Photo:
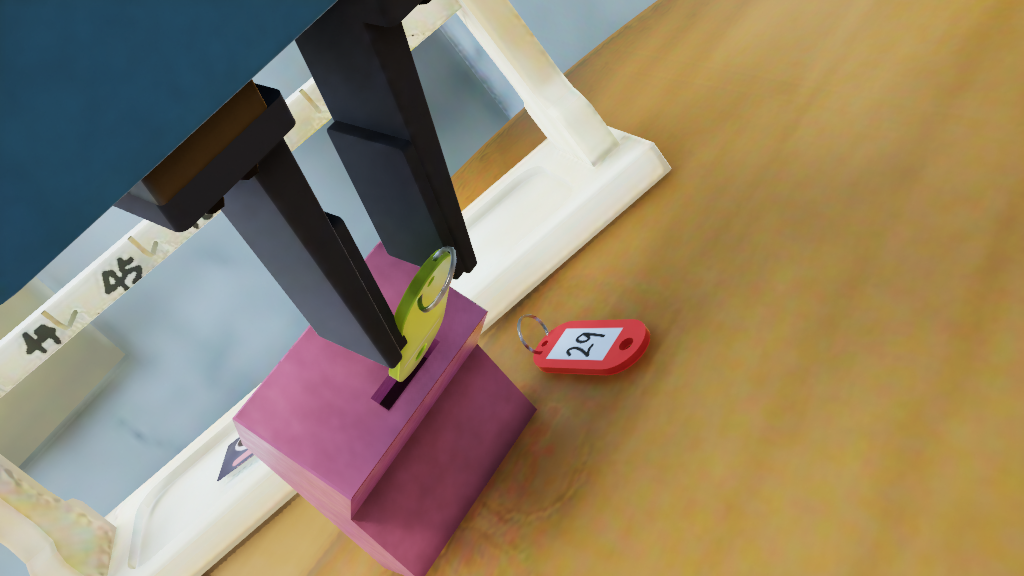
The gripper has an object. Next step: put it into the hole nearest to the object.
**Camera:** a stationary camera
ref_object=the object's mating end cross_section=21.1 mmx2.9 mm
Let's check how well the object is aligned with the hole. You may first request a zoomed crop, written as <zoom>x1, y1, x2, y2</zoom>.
<zoom>300, 200, 570, 470</zoom>
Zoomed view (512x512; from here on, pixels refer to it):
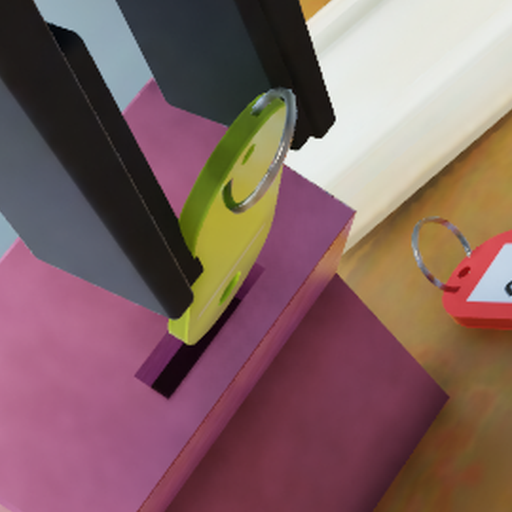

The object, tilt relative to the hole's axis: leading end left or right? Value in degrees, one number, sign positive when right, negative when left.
1

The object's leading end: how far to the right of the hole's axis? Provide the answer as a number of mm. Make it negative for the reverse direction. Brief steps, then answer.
Leading end at [218, 301], hole at [200, 321]
Gap along the axis ≈ 10.6 mm
Pushed straight in, it lands at [213, 326]
Its miss has a component of 13.3 px right
Scale that way ≈ 7.01 px/mm
Offset = 13.3 / 7.01 = 1.9 mm
=> 1.9

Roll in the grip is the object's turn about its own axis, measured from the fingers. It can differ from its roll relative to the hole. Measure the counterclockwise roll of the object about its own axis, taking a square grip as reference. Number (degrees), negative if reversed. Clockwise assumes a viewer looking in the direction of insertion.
3

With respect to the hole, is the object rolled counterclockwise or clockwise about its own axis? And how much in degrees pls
Counterclockwise, 2 degrees

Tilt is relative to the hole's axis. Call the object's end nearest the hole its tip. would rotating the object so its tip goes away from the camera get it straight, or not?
yes
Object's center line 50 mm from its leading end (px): [240, 132]
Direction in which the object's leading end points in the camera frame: [-0.14, 0.45, 0.88]
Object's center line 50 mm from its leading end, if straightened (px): [245, 147]
